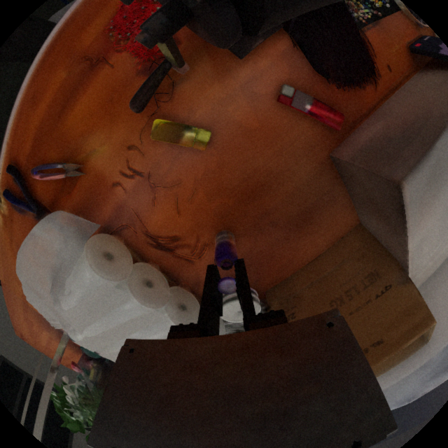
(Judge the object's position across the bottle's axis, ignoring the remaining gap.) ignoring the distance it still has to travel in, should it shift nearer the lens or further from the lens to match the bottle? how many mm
further from the lens, 6.5 mm
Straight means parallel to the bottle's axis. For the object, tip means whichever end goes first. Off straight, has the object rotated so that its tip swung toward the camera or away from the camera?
Away from the camera
